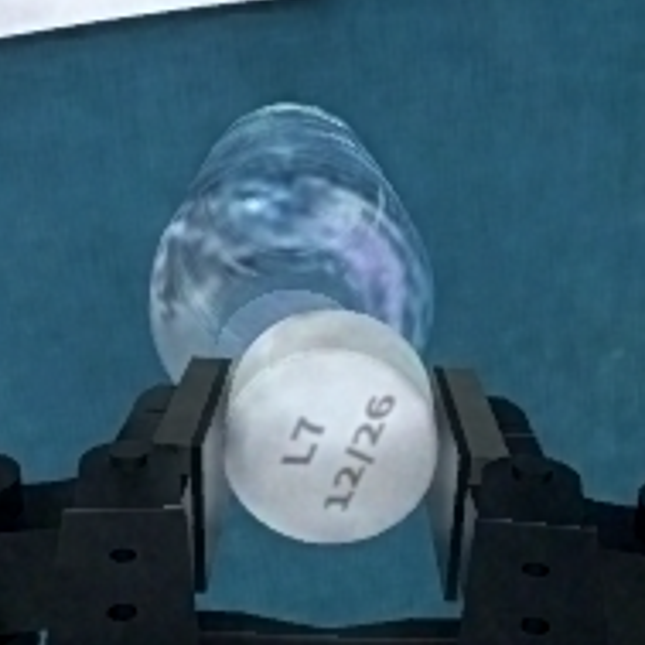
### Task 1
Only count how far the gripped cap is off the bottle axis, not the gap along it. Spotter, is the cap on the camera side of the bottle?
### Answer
No
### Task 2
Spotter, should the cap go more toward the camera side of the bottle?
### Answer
Yes
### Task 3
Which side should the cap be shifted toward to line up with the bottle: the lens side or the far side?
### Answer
the lens side
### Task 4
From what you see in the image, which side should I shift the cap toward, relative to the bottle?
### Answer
The left
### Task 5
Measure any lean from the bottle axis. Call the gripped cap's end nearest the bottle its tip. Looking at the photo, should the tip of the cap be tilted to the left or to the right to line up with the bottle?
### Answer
To the left.
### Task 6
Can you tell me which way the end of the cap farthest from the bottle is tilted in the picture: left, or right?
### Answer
Left
